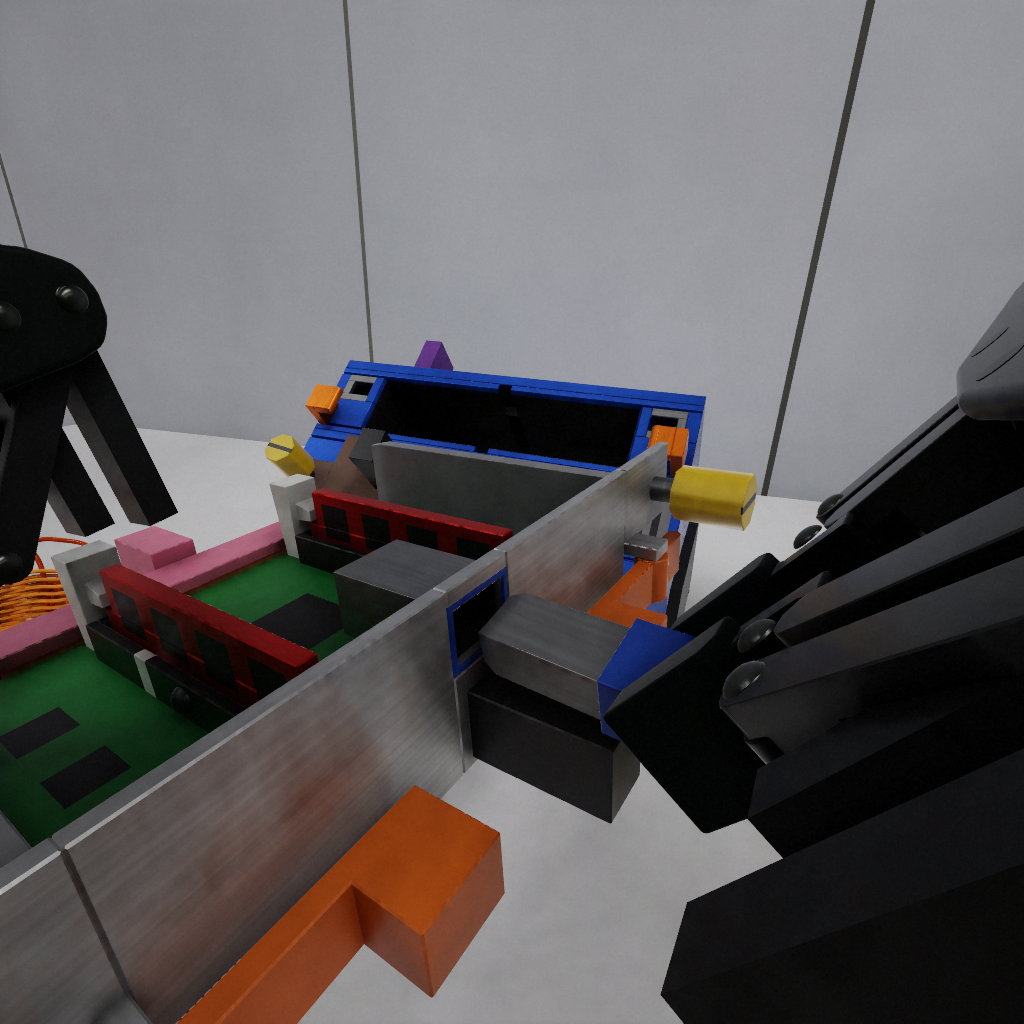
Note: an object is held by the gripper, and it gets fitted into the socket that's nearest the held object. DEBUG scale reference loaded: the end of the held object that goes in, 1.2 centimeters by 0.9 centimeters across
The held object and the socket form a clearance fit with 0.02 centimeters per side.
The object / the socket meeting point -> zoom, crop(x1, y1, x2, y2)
crop(410, 510, 680, 780)
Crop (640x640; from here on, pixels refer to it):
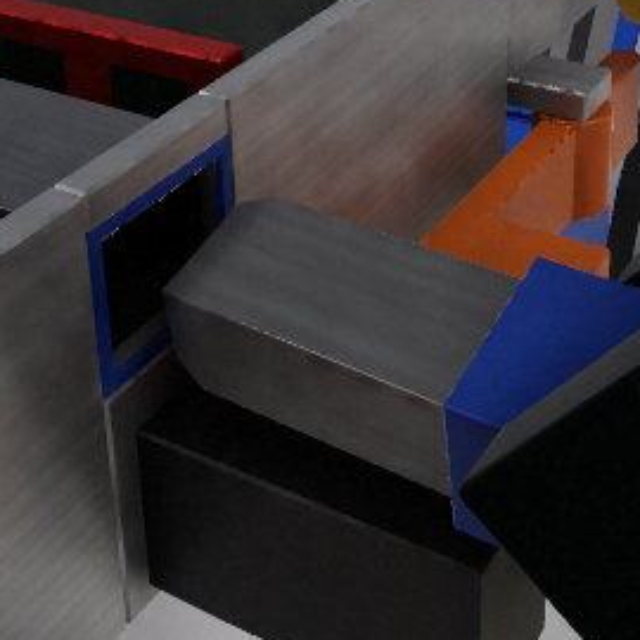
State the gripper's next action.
Tilt the object's tail end 2° up in the image, pivoting on its leading end. Twist it 13° clockwise, as seen from its tail end. Then push it straight in.
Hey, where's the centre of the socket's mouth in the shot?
(170, 263)
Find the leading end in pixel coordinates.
(207, 278)
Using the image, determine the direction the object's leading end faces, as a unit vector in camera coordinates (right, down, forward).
[-0.82, -0.21, 0.53]
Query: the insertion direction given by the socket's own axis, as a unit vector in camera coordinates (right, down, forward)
[-0.83, -0.17, 0.54]
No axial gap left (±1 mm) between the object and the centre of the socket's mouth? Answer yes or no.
no
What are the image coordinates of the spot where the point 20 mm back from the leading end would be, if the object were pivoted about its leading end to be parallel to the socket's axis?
(454, 361)
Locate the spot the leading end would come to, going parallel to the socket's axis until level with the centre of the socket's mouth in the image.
(171, 266)
